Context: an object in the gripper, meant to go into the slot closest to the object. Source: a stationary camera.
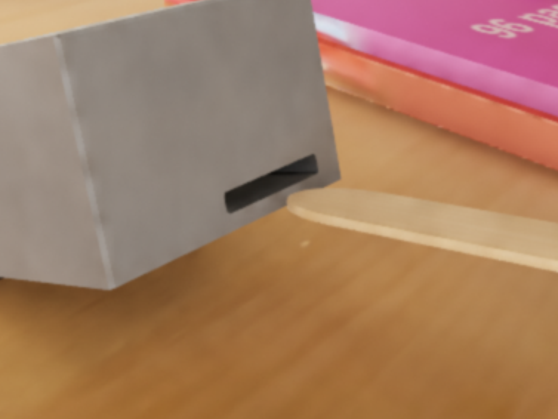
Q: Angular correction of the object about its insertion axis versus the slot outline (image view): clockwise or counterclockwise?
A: counterclockwise

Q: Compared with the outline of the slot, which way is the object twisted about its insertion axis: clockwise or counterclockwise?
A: It's twisted clockwise.

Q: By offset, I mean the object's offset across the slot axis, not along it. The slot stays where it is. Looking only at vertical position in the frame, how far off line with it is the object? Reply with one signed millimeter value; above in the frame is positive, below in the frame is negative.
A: -2.6 mm

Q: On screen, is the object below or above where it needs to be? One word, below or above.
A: below

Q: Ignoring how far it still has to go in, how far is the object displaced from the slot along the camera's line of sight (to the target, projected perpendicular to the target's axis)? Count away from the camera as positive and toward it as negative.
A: +2.7 mm

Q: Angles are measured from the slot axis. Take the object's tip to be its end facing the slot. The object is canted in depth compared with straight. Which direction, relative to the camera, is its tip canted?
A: Toward the camera

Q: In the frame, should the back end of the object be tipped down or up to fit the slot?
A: up
